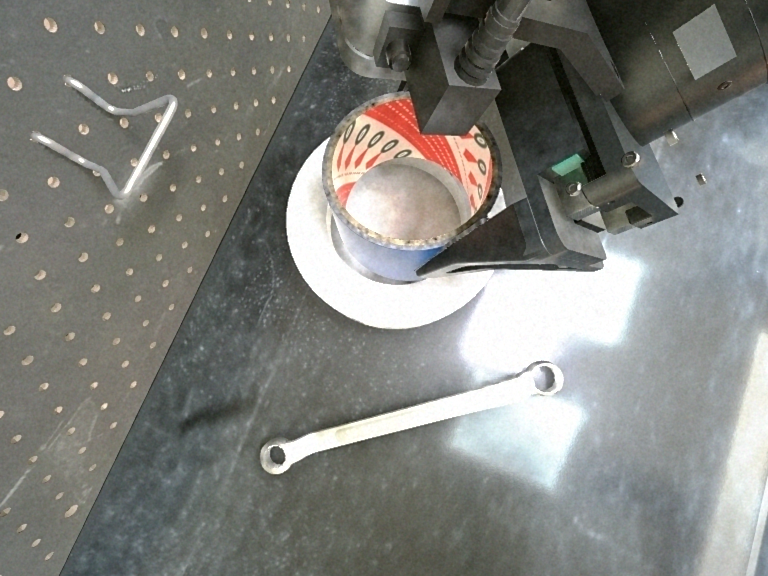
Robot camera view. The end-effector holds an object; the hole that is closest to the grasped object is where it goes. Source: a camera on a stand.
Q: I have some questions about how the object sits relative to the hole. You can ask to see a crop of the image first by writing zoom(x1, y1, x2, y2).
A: zoom(270, 110, 590, 430)
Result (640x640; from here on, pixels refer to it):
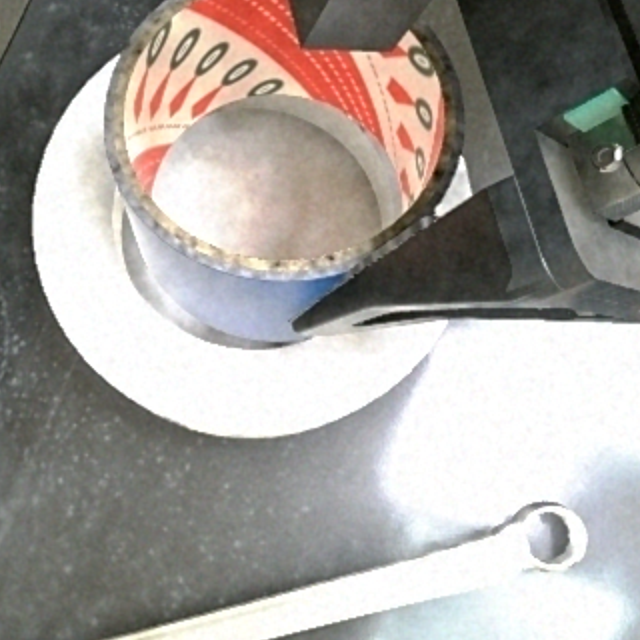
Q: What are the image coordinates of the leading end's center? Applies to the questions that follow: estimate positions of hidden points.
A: [275, 205]
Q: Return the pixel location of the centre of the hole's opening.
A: [252, 211]
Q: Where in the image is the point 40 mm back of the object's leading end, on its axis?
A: [281, 130]
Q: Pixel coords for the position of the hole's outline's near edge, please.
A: [237, 349]
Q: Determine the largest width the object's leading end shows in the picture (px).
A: 286 px
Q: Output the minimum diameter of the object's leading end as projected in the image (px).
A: 260 px
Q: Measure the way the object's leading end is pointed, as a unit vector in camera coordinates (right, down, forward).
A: [0.03, 0.26, 0.97]
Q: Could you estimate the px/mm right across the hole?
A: 3.3
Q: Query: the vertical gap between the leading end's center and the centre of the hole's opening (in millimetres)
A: 5 mm
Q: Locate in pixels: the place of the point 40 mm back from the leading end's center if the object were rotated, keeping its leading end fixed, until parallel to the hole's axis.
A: [285, 145]
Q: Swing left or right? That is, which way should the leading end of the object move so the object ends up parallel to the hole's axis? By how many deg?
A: left, 1.8 deg
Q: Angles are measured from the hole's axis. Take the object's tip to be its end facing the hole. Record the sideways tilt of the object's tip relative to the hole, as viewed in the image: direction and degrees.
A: Right, 1.8°
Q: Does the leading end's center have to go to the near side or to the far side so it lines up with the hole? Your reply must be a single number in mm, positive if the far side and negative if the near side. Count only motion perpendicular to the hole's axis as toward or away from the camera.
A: -1
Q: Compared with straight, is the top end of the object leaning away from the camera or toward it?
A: Away
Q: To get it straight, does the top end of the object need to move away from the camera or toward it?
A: Toward
